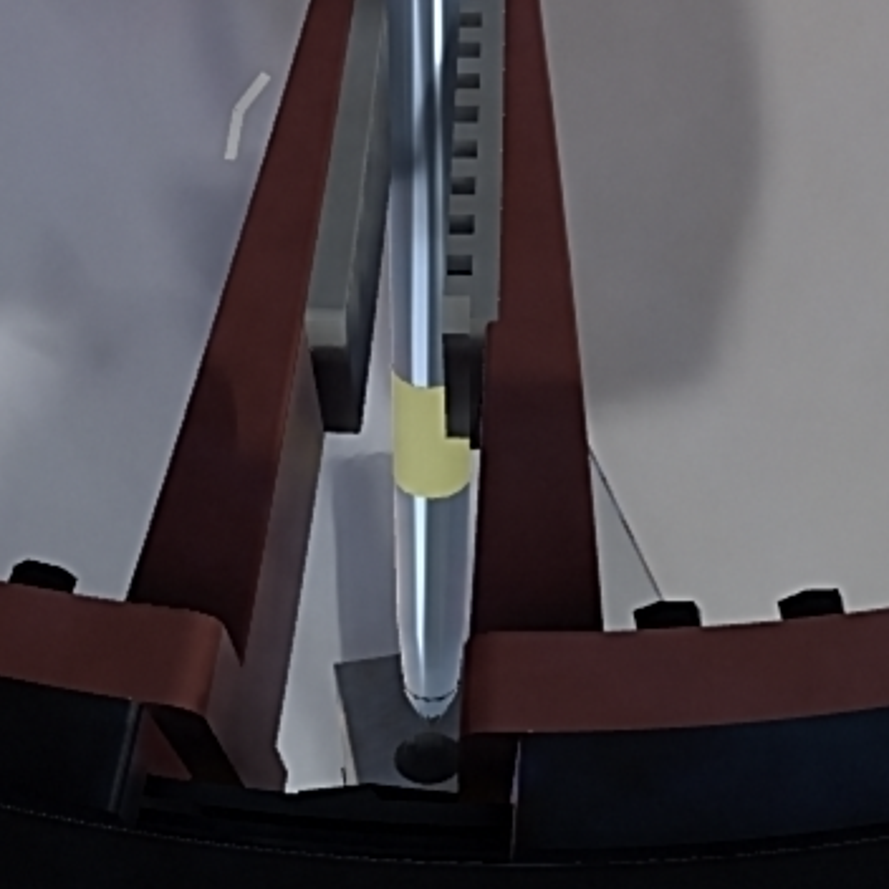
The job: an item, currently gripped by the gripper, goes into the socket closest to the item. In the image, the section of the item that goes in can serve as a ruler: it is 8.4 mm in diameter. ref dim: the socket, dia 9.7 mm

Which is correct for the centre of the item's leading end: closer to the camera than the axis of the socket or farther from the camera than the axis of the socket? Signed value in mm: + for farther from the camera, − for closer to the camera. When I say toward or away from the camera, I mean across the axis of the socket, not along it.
0

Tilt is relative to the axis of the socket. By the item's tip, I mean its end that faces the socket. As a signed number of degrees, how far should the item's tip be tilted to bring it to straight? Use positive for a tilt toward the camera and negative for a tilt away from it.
-3°

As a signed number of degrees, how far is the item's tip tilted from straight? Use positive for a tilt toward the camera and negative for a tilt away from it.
+3°

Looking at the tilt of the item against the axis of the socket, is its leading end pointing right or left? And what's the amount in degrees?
Left, 1 deg

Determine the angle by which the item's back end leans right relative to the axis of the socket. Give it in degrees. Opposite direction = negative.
1

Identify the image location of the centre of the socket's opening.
(428, 758)

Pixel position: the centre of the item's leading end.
(430, 721)

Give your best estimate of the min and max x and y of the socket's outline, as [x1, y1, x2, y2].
[393, 732, 464, 785]

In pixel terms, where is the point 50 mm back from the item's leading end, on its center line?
(432, 481)

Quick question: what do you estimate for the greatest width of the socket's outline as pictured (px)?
71 px

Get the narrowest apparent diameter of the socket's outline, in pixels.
52 px

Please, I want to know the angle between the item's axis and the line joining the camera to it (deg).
36 deg

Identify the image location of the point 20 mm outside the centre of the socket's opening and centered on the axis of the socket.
(427, 687)

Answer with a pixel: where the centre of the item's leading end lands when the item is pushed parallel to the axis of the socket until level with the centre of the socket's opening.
(431, 758)
